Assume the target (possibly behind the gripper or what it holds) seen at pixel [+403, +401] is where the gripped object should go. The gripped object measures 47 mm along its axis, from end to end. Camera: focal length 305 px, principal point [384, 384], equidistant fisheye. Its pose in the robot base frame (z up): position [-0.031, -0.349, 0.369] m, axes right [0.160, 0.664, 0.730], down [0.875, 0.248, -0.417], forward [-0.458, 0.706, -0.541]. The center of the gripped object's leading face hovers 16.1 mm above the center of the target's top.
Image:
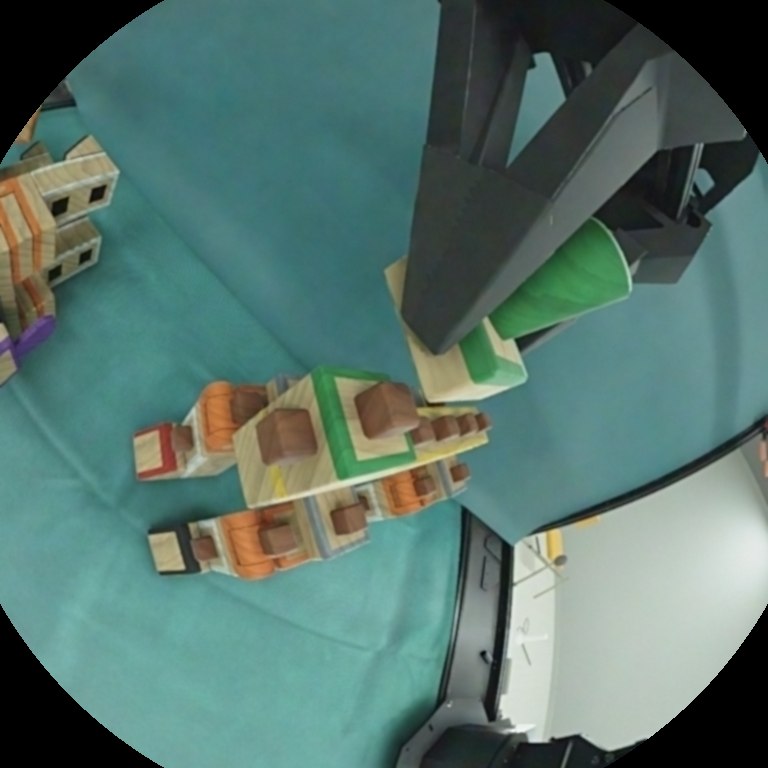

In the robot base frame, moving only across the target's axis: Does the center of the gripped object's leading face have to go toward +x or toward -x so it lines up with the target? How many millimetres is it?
+x, 8.6 mm
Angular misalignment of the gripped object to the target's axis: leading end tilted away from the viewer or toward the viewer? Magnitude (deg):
Away, 1°
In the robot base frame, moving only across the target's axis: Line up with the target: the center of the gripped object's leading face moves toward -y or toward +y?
+y
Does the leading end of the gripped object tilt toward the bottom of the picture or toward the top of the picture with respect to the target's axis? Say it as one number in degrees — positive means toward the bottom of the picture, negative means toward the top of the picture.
-4
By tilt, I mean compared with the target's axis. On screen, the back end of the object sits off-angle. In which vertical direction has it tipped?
Down
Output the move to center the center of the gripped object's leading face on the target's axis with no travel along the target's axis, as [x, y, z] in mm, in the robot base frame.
[8.6, 4.6, 0.0]
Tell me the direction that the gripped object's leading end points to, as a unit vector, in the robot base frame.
[-0.07, -0.02, -1.00]
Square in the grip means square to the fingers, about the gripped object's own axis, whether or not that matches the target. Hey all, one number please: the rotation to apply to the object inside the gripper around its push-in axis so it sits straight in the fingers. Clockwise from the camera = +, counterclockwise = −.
2°
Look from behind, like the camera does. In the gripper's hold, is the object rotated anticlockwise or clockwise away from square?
It's rotated anticlockwise by 2 degrees.
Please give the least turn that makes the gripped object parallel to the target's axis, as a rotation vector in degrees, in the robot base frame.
[1, -4, 0]
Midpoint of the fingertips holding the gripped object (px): [449, 343]
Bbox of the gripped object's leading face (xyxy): [379, 269, 478, 404]
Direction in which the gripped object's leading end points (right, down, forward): [-0.75, 0.35, 0.56]
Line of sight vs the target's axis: 59°
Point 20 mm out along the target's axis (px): [467, 369]
